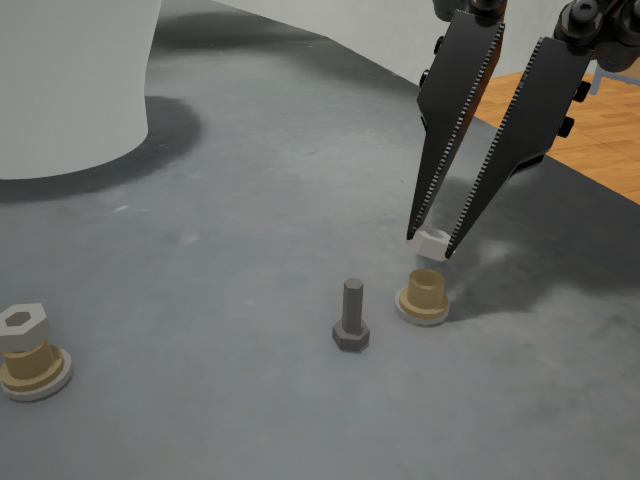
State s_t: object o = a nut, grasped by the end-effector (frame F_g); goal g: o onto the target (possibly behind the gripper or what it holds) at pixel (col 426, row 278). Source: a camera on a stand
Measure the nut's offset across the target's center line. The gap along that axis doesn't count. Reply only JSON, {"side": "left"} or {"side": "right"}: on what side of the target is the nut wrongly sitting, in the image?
{"side": "left"}
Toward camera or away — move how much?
1.4 mm toward the camera.
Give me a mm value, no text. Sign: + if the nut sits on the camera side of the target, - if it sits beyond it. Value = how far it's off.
-1.4
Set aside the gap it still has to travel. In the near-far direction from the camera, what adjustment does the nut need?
Move it nearer the camera.
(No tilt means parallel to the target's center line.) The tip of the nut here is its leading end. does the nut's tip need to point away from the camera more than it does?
yes
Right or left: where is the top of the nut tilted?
right
